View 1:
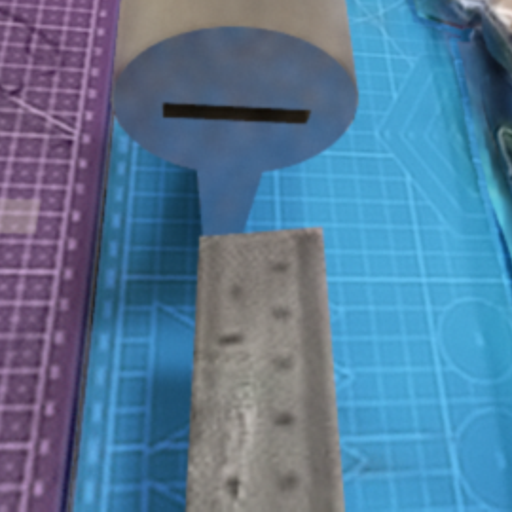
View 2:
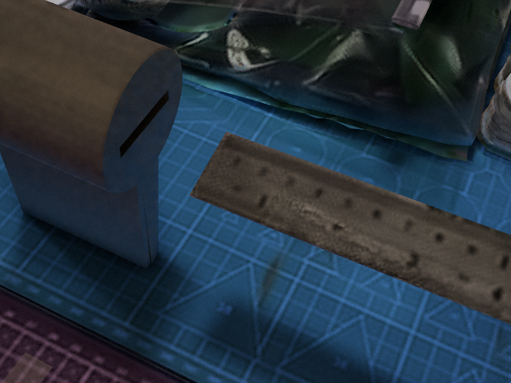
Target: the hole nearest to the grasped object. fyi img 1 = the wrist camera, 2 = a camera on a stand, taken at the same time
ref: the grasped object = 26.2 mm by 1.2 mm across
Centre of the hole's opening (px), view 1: (237, 113)
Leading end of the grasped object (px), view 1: (261, 233)
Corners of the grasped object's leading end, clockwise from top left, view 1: (199, 236), (322, 226), (322, 229), (200, 239)
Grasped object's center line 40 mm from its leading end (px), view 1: (263, 431)
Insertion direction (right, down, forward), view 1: [-0.06, -0.89, 0.45]
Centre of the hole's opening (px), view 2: (145, 122)
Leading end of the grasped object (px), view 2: (208, 163)
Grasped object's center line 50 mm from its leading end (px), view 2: (348, 216)
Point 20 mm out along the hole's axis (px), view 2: (200, 145)
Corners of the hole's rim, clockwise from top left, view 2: (168, 88), (168, 99), (120, 158), (119, 147)
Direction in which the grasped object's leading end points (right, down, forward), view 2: [-0.89, -0.34, 0.29]
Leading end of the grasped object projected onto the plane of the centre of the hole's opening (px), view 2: (155, 141)
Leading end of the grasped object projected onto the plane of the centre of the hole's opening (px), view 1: (258, 152)

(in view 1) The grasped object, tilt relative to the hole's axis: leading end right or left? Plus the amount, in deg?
Right, 1°

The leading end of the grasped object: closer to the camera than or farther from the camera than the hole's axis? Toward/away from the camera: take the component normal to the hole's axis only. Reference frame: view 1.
Farther

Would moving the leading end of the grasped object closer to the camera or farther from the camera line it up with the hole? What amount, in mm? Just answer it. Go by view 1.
Closer, 14.7 mm

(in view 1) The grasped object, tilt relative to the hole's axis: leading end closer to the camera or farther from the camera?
Farther

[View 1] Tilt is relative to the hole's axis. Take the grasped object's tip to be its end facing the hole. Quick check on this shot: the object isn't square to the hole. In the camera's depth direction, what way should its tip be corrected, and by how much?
Toward the camera, 5°

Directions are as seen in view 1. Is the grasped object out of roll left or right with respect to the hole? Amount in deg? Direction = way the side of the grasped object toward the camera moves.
Left, 14°

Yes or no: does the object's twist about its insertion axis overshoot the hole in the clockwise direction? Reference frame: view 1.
No

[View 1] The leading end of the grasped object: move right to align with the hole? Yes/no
No

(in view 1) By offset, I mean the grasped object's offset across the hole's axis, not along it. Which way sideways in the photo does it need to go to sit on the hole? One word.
left

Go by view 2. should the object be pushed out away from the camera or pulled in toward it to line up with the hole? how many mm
pulled in toward the camera, 14.7 mm
